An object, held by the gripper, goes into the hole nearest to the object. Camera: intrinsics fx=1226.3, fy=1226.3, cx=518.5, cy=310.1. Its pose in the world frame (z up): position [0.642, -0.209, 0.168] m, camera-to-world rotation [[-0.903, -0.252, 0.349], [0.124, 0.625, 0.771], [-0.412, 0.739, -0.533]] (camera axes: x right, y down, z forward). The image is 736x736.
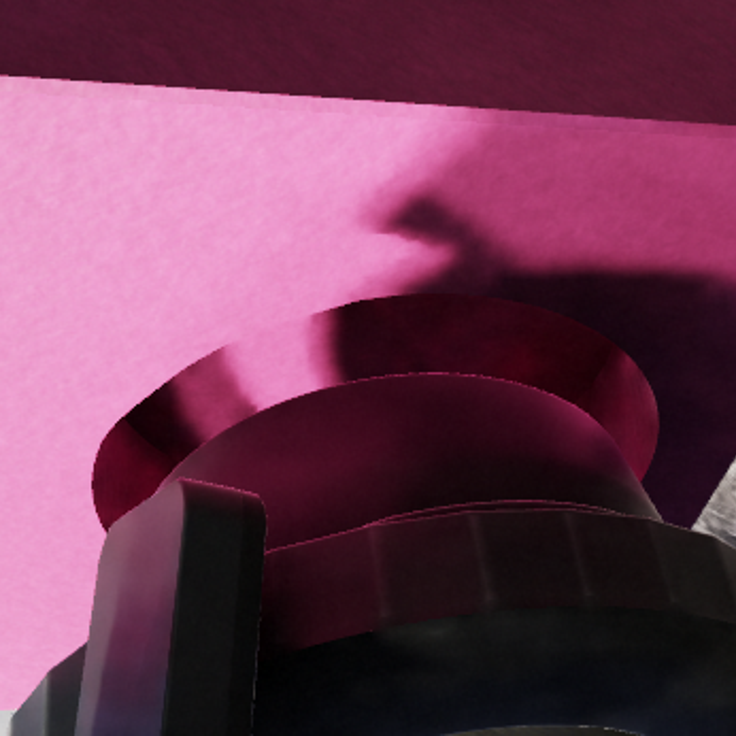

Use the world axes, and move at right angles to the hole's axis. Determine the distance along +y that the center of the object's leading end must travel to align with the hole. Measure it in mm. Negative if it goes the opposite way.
-3.0
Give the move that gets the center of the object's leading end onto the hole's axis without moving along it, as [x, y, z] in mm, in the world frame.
[-0.6, -3.0, -0.4]
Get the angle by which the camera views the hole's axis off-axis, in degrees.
57°
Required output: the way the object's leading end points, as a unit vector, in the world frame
[0.59, 0.05, -0.80]
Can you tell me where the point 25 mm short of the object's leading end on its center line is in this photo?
(418, 709)
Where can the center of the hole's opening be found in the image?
(386, 480)
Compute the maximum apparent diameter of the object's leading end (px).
499 px
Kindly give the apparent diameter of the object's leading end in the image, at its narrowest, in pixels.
278 px
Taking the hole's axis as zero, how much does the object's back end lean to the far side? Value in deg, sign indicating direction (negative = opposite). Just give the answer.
-3
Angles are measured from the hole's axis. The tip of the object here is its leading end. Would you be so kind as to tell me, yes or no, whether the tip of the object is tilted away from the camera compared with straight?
Yes
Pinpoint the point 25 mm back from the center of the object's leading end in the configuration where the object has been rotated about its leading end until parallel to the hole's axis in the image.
(415, 714)
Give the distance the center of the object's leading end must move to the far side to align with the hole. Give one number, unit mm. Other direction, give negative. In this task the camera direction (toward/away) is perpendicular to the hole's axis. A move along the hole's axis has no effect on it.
-3.1
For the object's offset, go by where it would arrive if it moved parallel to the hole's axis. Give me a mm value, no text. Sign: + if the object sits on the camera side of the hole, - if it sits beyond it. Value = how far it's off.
-3.1
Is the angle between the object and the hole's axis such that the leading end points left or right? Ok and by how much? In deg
Left, 1°
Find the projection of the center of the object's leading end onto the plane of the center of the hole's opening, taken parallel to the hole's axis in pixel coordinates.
(386, 493)
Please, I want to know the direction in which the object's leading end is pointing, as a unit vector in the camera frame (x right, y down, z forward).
[-0.20, -0.71, 0.67]
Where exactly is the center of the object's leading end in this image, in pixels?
(391, 532)
